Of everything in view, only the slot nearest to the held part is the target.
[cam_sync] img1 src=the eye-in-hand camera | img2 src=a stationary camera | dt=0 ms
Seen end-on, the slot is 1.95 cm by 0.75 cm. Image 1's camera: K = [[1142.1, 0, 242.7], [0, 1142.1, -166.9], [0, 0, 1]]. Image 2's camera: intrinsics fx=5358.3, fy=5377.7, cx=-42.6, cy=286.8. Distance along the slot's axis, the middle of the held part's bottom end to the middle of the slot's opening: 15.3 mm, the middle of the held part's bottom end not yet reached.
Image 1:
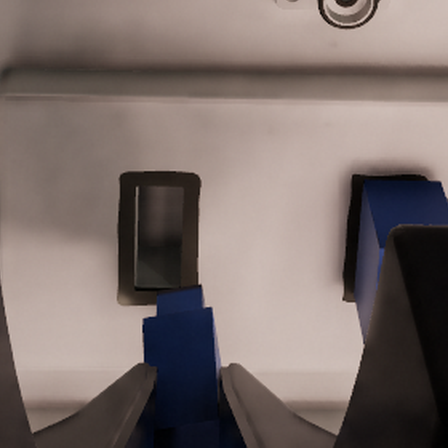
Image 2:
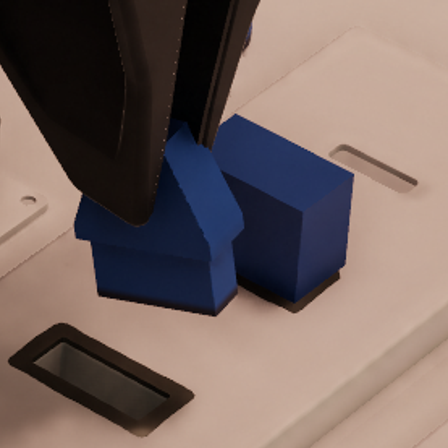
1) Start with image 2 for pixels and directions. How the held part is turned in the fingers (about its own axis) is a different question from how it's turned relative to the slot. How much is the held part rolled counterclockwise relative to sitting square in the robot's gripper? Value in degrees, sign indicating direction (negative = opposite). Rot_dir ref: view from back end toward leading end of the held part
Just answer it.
11
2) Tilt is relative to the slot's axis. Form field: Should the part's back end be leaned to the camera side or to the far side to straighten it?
The back end should be leaned 7° to the camera side.
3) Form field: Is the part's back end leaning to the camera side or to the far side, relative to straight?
The back end leans 7° to the far side.
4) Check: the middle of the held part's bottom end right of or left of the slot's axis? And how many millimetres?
right, 8 mm
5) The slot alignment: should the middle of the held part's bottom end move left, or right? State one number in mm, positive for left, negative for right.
8
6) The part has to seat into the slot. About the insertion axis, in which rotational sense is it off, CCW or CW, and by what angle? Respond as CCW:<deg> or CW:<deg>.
CCW:10
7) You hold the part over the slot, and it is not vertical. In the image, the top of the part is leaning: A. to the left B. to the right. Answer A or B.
A
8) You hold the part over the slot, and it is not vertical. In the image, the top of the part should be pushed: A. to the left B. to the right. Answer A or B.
B
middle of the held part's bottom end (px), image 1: (189, 347)
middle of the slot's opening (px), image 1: (158, 239)
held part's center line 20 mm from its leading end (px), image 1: (188, 432)
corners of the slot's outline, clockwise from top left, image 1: (135, 185), (184, 186), (181, 292), (133, 291)
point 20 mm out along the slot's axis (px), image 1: (153, 332)
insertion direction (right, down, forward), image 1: [-0.04, -0.30, 0.95]
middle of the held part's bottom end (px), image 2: (167, 294)
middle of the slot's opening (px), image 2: (100, 378)
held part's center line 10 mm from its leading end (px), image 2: (159, 231)
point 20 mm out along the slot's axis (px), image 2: (107, 263)
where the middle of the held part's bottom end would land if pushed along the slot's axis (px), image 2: (161, 381)
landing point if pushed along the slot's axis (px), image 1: (190, 276)
